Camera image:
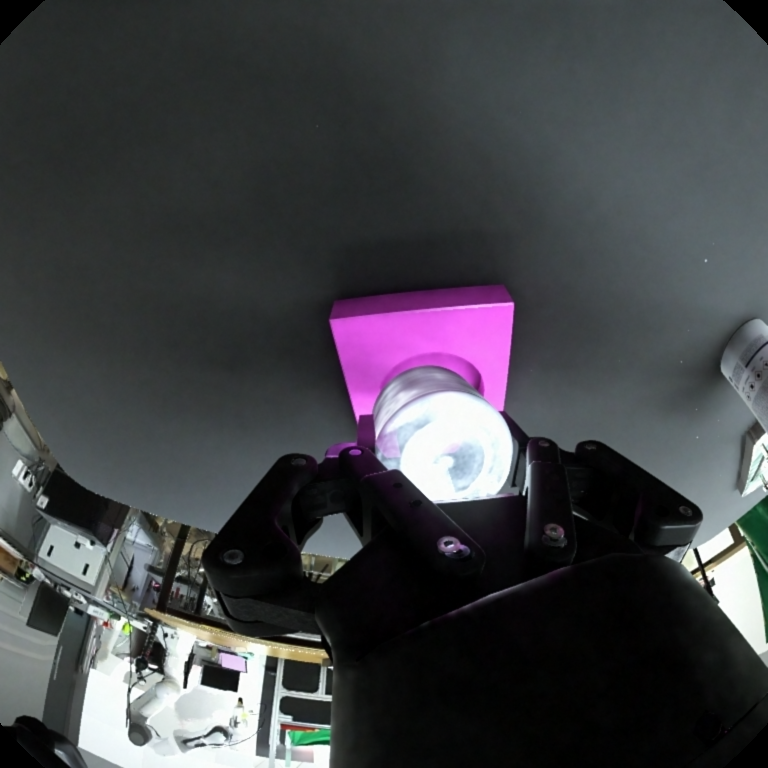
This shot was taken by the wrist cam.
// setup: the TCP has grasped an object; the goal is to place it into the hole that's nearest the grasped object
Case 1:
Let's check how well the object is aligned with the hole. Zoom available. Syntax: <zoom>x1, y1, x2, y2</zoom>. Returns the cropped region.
<zoom>280, 270, 590, 580</zoom>
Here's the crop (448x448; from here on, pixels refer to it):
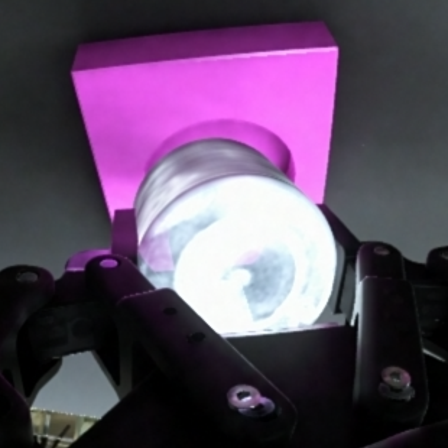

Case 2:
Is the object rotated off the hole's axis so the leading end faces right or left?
left

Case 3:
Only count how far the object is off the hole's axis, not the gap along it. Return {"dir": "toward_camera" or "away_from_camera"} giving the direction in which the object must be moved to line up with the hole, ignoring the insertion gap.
{"dir": "away_from_camera"}

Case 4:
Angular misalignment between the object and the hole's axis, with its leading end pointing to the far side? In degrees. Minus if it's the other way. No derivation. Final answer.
27

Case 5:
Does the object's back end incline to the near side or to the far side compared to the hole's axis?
near side

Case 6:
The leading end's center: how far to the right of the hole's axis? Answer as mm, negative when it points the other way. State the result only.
-4.1

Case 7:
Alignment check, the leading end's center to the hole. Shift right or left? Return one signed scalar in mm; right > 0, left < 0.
4.1
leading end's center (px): (208, 222)
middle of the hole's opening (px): (215, 185)
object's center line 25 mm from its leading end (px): (219, 249)
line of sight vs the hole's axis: 44°
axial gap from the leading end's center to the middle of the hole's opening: 21.9 mm
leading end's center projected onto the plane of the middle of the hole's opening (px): (204, 181)
